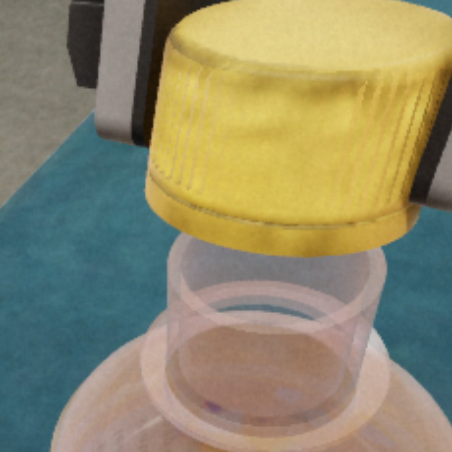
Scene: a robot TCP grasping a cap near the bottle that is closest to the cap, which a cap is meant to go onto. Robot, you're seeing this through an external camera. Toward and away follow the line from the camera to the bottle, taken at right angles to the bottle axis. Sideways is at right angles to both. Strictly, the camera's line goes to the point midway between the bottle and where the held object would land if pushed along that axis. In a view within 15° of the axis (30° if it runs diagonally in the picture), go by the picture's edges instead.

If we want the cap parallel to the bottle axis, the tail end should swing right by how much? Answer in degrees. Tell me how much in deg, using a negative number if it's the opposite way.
-4

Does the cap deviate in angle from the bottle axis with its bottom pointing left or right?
left

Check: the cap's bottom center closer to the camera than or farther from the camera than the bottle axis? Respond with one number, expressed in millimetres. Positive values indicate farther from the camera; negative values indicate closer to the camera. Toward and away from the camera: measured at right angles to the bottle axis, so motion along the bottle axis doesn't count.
3.0

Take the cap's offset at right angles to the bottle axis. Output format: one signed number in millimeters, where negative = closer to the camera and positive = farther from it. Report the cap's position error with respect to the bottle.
3.0

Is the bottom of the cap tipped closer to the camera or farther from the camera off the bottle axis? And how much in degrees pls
14 deg closer

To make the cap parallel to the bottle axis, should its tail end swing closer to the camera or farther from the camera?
closer
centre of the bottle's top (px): [271, 261]
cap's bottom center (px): [274, 194]
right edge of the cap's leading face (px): [419, 207]
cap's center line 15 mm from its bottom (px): [301, 74]
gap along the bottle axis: 8.7 mm
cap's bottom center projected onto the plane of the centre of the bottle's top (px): [267, 245]
